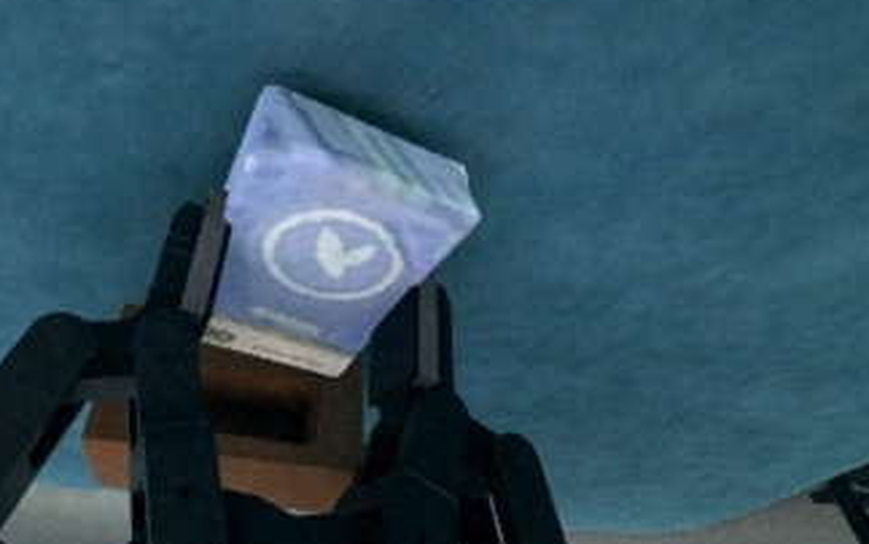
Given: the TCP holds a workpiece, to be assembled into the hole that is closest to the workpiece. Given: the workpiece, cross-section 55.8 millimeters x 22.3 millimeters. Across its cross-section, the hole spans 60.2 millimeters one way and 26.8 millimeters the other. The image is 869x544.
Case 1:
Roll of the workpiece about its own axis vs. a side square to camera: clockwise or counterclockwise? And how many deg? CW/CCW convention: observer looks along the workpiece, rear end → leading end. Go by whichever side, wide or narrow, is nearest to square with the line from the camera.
Counterclockwise, 19°
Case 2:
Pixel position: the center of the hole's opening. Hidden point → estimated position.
[239, 402]
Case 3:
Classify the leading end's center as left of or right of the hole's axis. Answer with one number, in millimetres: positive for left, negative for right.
-3.7
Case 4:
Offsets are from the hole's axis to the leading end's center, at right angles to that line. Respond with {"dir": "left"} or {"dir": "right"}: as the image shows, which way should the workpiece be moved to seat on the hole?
{"dir": "left"}
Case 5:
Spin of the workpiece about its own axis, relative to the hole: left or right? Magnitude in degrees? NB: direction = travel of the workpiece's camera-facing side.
Left, 1°
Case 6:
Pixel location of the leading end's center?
[262, 333]
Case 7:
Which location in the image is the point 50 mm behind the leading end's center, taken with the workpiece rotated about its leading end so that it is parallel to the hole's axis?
[285, 217]
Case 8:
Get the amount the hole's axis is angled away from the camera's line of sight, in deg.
28°
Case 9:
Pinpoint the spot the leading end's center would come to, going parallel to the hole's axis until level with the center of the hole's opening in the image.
[252, 385]
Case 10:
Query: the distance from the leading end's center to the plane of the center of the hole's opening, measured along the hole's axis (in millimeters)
34.4 mm
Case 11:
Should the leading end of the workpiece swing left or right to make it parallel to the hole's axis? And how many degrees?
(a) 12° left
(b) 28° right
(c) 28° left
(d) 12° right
d
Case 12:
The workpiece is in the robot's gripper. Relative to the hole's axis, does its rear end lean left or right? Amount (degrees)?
Right, 12°
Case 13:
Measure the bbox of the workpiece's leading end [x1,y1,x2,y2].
[182, 287, 337, 378]
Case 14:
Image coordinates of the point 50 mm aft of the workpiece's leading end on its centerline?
[325, 228]
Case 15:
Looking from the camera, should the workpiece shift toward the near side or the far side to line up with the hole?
Near side
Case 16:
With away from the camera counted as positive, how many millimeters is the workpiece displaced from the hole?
8.2 mm
